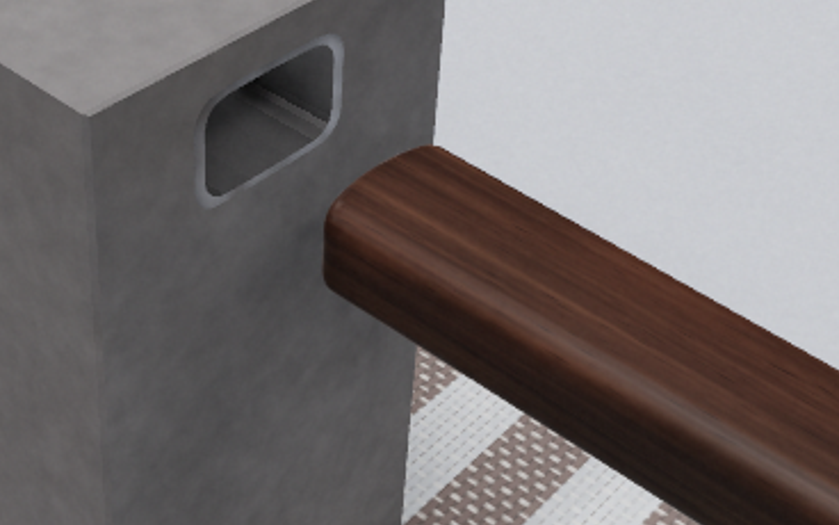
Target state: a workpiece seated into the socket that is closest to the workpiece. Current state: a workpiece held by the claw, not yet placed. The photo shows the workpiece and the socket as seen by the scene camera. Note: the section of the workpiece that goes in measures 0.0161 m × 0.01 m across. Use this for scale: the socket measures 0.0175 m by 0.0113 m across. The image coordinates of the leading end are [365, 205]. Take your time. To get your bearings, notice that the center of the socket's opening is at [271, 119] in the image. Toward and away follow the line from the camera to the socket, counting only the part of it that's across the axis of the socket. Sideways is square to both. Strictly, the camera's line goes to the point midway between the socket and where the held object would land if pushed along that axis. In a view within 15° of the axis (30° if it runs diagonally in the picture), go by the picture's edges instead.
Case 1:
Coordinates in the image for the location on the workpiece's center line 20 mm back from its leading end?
[546, 313]
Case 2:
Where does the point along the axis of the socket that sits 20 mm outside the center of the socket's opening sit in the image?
[437, 212]
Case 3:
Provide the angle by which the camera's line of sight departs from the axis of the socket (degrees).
56°
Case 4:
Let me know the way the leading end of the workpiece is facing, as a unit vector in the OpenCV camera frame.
[-0.67, -0.38, 0.63]
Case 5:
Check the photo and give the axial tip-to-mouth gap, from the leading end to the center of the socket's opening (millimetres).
11.6 mm
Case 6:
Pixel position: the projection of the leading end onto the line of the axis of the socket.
[364, 171]
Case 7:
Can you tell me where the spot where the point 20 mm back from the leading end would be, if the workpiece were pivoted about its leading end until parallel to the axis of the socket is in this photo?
[548, 310]
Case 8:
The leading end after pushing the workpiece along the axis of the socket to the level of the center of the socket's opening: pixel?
[274, 152]
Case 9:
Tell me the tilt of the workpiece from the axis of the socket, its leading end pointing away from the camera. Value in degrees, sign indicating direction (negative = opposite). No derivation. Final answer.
0
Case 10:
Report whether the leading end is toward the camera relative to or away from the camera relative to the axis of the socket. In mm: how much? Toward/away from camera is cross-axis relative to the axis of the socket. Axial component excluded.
Away, 3.2 mm
